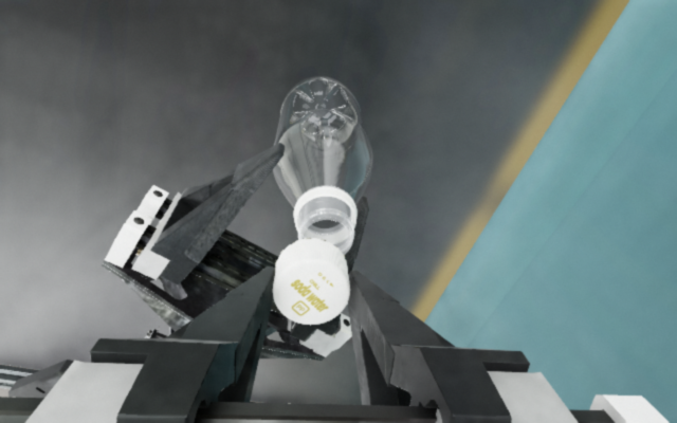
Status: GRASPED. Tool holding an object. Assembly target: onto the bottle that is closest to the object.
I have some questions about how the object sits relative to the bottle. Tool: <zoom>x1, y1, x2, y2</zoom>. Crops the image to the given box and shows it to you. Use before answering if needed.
<zoom>240, 160, 410, 330</zoom>
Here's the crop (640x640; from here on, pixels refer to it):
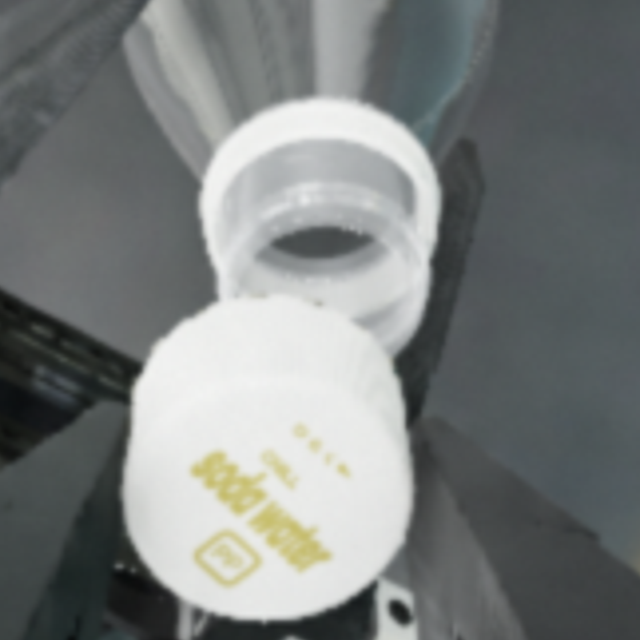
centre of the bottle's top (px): [325, 301]
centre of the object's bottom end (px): [268, 413]
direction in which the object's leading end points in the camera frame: [-0.07, -0.38, 0.92]
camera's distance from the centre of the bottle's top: 17.8 cm
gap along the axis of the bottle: 17 mm
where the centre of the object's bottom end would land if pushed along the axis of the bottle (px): [269, 324]
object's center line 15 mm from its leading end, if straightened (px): [268, 508]

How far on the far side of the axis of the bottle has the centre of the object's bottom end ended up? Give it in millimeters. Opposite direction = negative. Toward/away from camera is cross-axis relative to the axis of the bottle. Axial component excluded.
3

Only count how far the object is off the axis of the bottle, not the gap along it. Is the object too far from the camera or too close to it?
Too far from the camera, by 3 mm.

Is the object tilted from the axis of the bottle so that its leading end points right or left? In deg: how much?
left, 0.6 degrees

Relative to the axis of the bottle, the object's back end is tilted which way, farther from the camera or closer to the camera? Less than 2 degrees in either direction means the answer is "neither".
closer
